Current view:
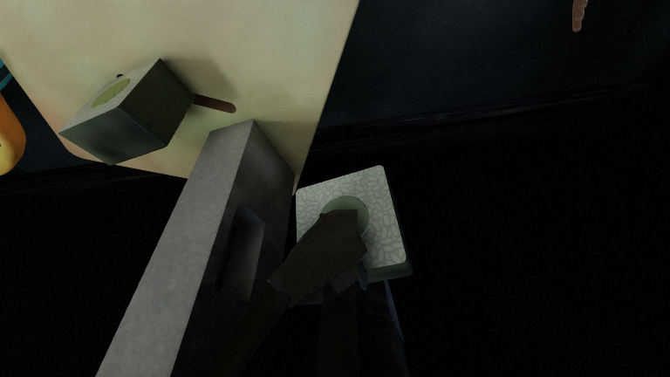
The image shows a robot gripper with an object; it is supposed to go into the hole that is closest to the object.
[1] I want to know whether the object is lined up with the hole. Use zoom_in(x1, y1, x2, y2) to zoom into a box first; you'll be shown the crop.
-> zoom_in(160, 117, 420, 377)
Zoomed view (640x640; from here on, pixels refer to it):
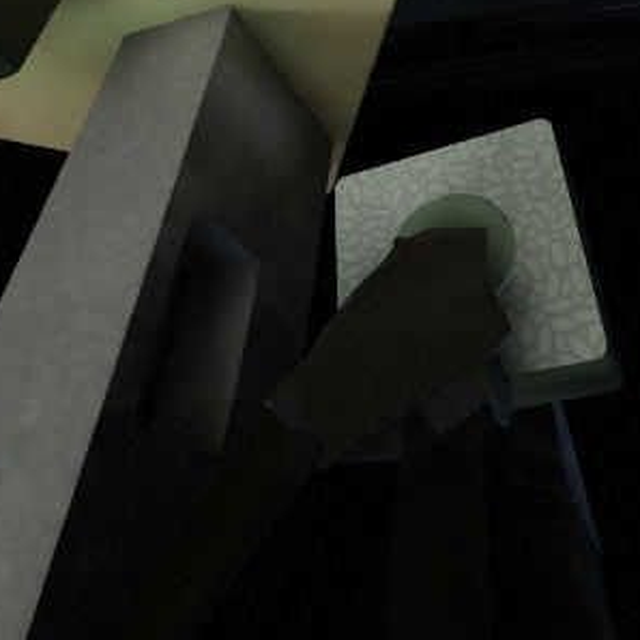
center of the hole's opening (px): [207, 327]
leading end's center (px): [366, 303]
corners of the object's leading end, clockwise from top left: [333, 179], [384, 229], [399, 430], [339, 410]
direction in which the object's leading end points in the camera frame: [-0.93, 0.27, 0.24]
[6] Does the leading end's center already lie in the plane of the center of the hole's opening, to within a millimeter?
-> no
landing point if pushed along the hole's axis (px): [205, 326]
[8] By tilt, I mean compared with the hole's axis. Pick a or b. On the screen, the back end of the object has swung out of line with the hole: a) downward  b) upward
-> b
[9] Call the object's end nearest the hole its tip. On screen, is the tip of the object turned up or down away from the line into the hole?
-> down
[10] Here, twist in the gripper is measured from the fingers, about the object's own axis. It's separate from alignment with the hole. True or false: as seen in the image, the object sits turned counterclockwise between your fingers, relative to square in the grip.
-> True
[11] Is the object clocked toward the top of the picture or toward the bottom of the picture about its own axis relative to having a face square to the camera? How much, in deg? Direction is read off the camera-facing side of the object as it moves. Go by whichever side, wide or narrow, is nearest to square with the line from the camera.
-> 23 degrees up
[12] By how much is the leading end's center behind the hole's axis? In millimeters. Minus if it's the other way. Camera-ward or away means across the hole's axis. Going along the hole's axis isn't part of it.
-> -1
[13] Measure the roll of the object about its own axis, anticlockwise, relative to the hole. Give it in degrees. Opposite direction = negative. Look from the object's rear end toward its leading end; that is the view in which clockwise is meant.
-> 7
